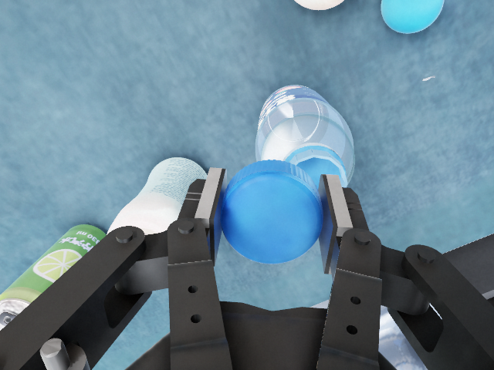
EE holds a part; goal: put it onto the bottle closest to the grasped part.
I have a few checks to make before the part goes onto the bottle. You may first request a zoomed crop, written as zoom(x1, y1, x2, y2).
zoom(130, 70, 370, 310)
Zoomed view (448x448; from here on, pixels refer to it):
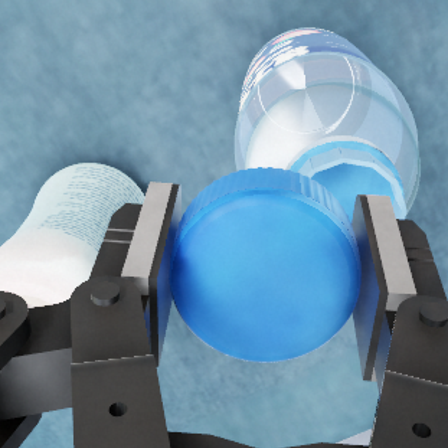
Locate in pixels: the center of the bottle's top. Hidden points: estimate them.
x=346, y=215
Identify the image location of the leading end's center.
x=264, y=252
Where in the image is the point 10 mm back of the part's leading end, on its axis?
x=264, y=272
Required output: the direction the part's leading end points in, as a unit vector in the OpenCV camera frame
[0.06, -0.36, 0.93]
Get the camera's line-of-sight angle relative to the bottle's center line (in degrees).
21.4
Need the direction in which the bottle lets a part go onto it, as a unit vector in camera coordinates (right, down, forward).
[0.05, -0.34, 0.94]
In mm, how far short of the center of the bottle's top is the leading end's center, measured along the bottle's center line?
49.4 mm
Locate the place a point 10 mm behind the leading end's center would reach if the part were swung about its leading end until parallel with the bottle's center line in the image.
x=265, y=271
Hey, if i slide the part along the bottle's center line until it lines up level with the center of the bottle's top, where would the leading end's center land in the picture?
x=262, y=184
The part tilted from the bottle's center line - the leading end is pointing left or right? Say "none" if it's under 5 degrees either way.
none
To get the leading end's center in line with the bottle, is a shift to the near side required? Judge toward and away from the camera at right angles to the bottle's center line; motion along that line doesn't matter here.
No
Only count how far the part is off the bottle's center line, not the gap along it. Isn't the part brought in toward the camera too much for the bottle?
Yes
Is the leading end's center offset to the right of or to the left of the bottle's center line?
Left
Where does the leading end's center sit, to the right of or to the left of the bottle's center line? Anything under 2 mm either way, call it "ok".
Left
